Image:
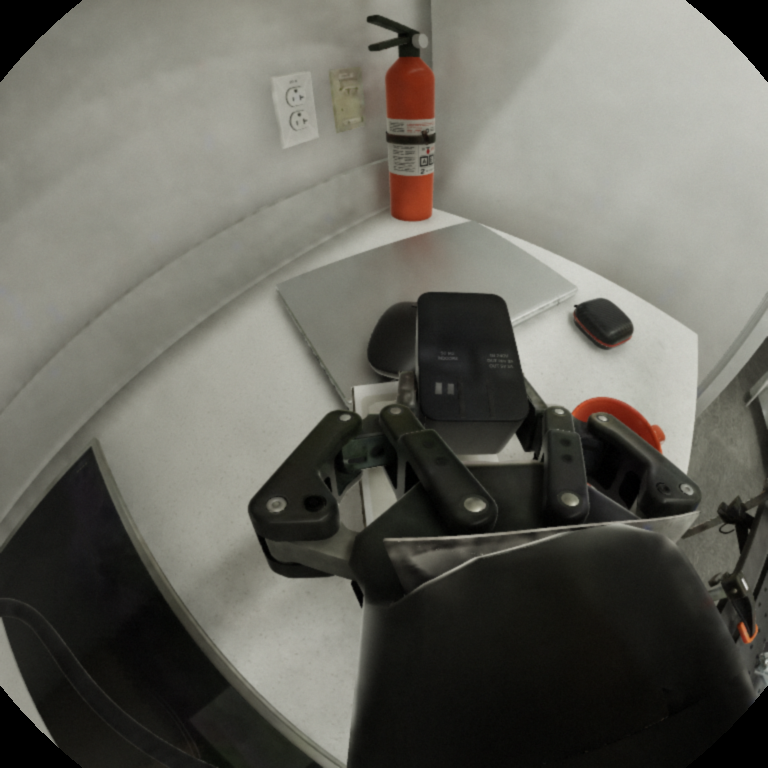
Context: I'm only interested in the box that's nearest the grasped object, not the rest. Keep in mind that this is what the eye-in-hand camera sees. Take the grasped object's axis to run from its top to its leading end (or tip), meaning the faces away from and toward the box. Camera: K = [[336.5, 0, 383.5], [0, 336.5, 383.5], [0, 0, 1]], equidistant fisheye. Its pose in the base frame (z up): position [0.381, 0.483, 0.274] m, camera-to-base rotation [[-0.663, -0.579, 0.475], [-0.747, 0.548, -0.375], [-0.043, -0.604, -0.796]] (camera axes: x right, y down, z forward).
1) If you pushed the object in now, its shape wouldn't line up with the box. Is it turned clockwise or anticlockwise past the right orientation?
It's turned clockwise past it.

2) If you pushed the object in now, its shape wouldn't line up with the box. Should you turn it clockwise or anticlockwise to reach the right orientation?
Turn it anticlockwise.

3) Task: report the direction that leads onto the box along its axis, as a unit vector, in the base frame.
[0.00, 0.00, -1.00]

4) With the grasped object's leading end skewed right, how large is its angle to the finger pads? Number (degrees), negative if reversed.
1

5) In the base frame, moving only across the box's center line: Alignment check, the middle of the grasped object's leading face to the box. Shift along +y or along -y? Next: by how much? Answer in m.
0.0319 m +y

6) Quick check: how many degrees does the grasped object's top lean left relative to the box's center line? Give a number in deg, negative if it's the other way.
-1

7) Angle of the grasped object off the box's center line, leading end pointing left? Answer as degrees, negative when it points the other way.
1

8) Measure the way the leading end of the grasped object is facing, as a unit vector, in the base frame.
[0.07, -0.06, -1.00]

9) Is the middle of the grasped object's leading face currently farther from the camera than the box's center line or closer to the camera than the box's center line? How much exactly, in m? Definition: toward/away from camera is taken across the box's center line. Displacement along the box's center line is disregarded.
0.0335 m farther

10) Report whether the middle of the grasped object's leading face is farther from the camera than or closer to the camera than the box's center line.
farther

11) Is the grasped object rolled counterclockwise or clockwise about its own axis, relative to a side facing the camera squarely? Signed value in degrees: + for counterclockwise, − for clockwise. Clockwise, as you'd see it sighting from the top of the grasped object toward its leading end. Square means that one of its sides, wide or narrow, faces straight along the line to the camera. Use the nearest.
17

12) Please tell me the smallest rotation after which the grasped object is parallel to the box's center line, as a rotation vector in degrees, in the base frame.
[4, 4, 0]

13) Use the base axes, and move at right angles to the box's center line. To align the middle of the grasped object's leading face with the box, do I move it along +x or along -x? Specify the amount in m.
0.0122 m -x

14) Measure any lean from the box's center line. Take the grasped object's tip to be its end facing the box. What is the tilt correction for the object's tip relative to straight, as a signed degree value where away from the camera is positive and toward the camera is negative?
-5°

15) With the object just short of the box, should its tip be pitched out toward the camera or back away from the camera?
Out toward the camera
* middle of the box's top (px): (429, 465)
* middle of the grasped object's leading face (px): (457, 391)
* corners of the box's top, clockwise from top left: (350, 385), (470, 371), (526, 558), (368, 588)
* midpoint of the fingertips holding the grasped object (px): (461, 388)
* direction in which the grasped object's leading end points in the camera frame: [0.05, 0.53, 0.85]
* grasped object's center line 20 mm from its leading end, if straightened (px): (463, 368)
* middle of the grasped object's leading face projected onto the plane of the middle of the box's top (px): (451, 421)
